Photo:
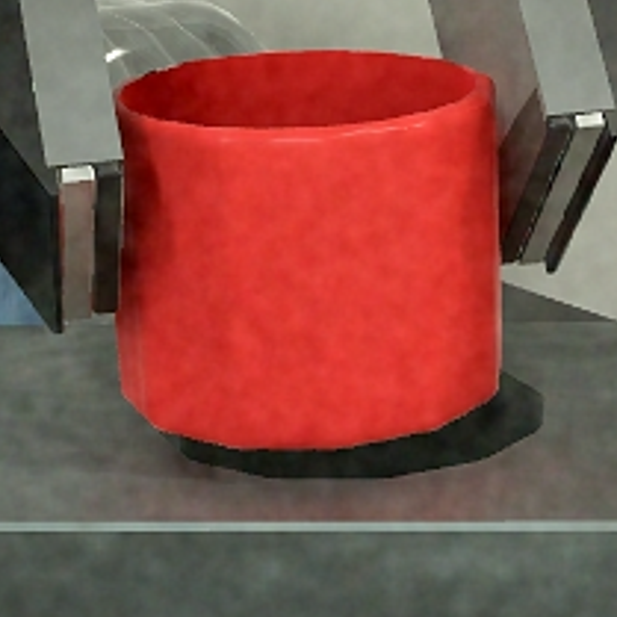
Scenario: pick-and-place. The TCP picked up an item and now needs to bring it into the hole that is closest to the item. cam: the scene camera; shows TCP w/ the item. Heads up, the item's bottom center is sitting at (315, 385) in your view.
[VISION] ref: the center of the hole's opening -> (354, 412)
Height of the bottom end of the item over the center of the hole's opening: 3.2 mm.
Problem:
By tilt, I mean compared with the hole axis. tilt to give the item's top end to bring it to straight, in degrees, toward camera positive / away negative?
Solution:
-2.9°
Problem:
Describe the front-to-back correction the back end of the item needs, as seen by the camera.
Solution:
Leaning away from the camera
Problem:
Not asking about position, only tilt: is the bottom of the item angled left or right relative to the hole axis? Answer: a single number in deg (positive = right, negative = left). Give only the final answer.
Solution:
0.2
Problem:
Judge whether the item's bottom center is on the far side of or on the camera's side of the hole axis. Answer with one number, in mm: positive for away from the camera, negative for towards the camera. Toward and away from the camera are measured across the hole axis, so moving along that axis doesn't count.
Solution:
-1.0
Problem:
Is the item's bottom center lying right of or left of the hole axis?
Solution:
left
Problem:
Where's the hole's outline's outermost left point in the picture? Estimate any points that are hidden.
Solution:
(158, 422)
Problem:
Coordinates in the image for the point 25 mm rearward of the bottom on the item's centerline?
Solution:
(299, 126)
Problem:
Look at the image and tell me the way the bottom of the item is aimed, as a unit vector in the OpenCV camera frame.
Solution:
[0.02, 0.92, 0.39]
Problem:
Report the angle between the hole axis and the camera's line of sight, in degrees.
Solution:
71.3°
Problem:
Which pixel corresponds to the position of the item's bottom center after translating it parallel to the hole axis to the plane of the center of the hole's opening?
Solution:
(316, 417)
